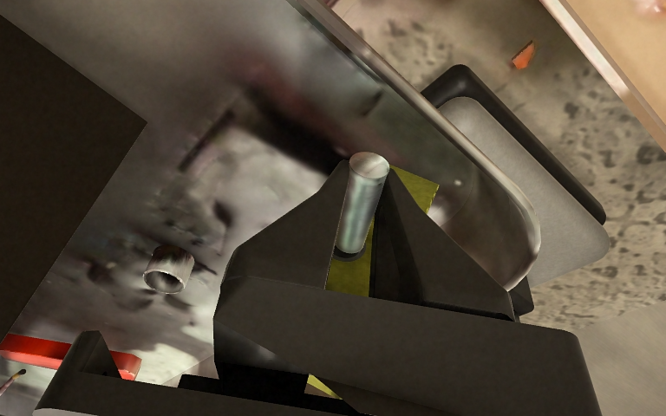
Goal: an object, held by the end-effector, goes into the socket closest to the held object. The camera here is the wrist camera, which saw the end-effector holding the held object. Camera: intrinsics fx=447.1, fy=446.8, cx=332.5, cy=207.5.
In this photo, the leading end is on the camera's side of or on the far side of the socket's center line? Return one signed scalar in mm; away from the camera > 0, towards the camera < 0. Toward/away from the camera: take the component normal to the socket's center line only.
-0.5

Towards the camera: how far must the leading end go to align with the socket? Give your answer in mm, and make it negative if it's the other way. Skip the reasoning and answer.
-0.5

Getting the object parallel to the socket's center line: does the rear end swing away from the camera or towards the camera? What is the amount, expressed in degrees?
towards, 1.1°

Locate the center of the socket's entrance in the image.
(344, 243)

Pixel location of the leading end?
(348, 242)

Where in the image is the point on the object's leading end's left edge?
(334, 238)

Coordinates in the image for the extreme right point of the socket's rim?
(361, 248)

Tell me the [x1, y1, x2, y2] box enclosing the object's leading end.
[334, 231, 363, 254]

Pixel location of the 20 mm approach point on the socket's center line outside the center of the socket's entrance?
(352, 209)

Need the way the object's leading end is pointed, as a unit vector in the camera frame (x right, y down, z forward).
[-0.15, 0.70, 0.70]

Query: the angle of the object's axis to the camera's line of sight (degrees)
41.5°

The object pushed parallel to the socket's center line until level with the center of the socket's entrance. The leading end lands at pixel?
(348, 245)

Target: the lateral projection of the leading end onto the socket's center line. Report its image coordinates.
(344, 240)
